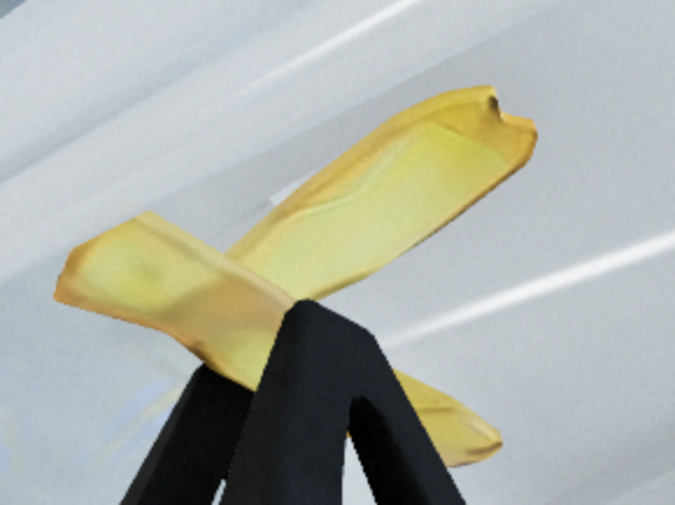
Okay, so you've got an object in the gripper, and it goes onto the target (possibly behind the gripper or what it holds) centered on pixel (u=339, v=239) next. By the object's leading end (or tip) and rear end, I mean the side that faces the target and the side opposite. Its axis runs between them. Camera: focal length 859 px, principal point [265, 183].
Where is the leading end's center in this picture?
[301, 361]
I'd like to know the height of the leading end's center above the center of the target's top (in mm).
27 mm
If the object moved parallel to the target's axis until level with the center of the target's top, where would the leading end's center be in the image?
[305, 228]
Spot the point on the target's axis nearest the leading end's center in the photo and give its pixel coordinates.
[341, 373]
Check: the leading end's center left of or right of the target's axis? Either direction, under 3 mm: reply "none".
Left
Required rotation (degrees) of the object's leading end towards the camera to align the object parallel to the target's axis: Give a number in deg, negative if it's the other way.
-0.2
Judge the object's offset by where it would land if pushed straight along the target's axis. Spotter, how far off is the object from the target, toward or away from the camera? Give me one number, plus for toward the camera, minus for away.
+3 mm
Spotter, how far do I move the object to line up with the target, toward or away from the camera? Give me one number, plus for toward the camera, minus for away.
-3 mm
